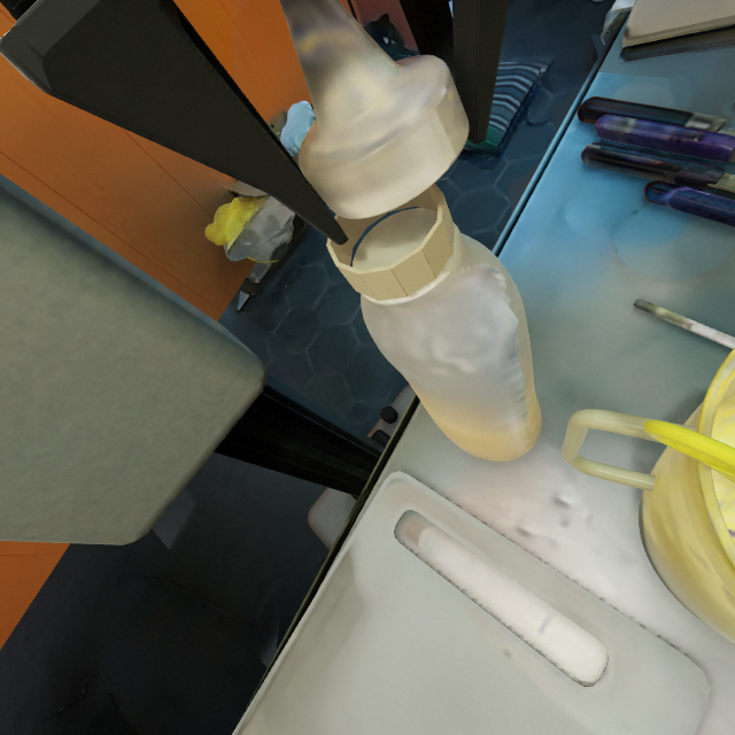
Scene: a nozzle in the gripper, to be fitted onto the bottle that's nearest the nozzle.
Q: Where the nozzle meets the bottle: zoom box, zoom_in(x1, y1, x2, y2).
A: zoom_in(210, 0, 630, 420)
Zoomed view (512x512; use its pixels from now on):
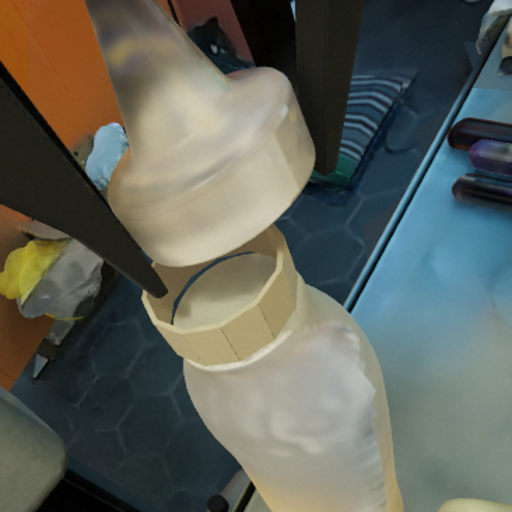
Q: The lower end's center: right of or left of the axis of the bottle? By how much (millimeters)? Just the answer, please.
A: 10.5 mm right
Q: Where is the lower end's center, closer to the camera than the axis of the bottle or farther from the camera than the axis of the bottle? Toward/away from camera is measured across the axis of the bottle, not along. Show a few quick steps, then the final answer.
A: Lower end at (225, 202), bottle at (209, 269)
Gap along the axis ≈ 10.9 mm
Pushed straight on, it lands at (241, 237)
Its miss has a component of 11.0 px farther from the camera
Scale that way ≈ 2.65 px/mm
Offset = 11.0 / 2.65 = 4.2 mm
Answer: farther
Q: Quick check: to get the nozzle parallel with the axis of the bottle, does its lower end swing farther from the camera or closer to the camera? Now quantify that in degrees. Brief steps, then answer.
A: Lower end at (225, 202)
30 mm back along its center line: (159, 63)
If it were straight, that would be at (168, 69)
The difference has a component of 12.6 px farther from the camera
At about 2.46 px/mm, that's 12.6 / 2.46 = 5.1 mm
Its top leans asin(5.1 / 30) = 10° that way, so its lower end points closer to the camera
Answer: 10 deg farther
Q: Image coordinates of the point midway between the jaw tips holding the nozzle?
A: (234, 226)
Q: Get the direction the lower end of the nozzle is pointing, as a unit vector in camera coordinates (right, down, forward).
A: [0.47, 0.52, 0.71]
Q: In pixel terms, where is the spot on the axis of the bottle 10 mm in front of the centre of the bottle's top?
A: (192, 239)
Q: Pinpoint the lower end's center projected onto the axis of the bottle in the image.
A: (191, 236)
